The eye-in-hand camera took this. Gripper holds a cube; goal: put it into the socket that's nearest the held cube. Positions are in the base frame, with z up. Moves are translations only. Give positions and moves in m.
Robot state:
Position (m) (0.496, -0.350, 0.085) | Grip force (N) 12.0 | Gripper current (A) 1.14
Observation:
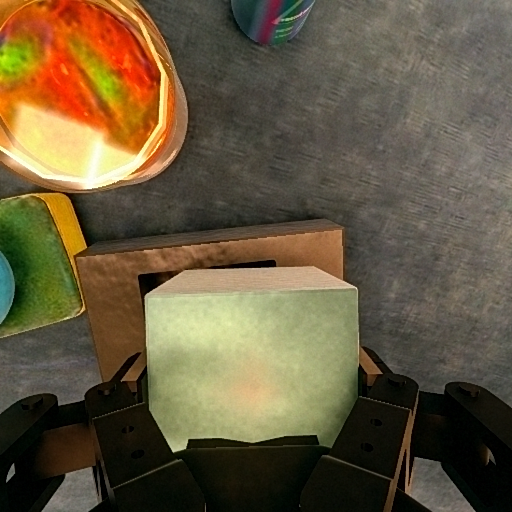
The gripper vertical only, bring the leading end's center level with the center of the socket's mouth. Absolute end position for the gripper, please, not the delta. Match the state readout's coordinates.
(0.496, -0.350, 0.072)

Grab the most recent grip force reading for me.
12.0 N

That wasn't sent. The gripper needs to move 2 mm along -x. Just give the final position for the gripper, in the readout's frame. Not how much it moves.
(0.494, -0.350, 0.085)
